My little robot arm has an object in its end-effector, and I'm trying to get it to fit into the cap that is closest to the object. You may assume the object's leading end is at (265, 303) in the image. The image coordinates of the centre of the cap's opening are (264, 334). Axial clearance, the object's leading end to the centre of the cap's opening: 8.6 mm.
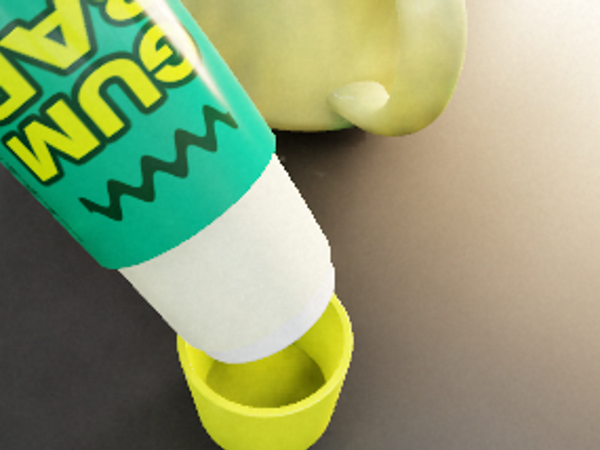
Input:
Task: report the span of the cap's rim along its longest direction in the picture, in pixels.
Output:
157 px

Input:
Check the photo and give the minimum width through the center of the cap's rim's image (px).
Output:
136 px

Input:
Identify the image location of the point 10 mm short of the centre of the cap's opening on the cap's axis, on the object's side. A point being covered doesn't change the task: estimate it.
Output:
(264, 302)

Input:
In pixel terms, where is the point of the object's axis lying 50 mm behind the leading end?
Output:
(54, 41)

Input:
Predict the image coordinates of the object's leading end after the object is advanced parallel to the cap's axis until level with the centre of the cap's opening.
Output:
(265, 330)

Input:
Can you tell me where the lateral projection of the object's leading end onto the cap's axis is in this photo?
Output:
(264, 307)

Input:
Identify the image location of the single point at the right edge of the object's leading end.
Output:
(336, 274)

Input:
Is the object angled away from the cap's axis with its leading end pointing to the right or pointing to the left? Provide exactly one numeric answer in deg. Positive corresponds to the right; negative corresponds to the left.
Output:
28

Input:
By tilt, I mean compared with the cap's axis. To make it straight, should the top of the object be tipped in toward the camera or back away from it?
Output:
It should be tipped 16 degrees in toward the camera.
